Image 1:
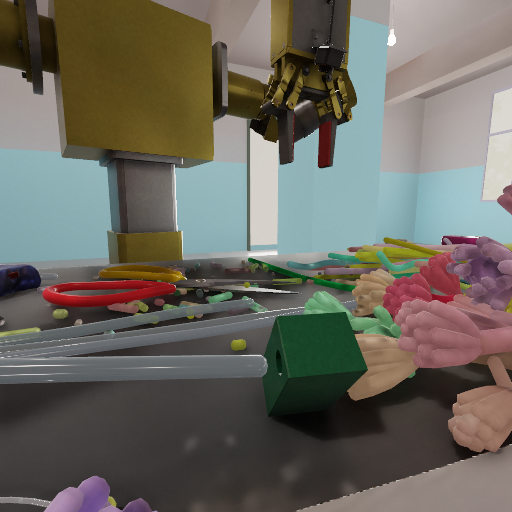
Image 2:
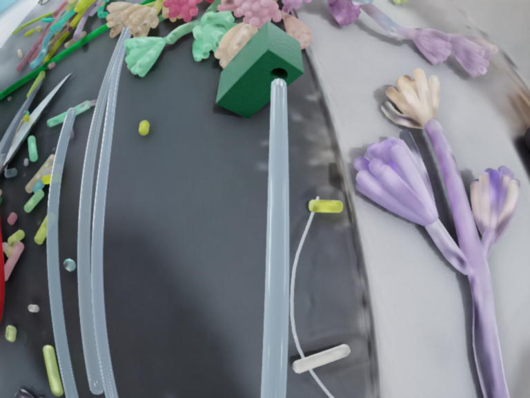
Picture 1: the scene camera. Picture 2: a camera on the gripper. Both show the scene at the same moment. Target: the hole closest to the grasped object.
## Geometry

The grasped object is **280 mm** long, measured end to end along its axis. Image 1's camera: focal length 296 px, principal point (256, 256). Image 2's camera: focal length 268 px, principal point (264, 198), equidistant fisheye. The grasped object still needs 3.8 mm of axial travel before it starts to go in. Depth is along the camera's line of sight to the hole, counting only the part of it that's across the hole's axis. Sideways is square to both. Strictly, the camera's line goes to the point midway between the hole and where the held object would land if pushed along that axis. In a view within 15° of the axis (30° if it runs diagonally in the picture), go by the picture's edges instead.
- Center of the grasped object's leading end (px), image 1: (267, 365)
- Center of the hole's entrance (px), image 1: (278, 362)
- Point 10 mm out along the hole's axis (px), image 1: (249, 365)
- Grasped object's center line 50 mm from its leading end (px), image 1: (106, 368)
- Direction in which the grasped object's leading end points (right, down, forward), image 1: [0.98, 0.04, 0.17]
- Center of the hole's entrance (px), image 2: (278, 74)
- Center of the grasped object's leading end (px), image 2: (278, 81)
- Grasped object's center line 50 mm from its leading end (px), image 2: (278, 177)
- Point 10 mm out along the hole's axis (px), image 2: (279, 89)
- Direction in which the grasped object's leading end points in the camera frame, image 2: [0.03, -0.89, 0.45]
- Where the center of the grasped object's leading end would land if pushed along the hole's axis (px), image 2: (278, 76)
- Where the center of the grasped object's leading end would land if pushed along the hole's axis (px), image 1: (278, 364)
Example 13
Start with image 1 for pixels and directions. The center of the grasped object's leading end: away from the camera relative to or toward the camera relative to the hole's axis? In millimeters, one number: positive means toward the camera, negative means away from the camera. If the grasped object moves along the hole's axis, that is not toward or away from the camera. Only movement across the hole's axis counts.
-0.5
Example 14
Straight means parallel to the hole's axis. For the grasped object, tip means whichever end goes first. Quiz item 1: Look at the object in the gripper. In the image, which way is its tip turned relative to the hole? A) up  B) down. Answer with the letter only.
B
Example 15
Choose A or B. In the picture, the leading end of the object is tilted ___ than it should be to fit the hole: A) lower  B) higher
A
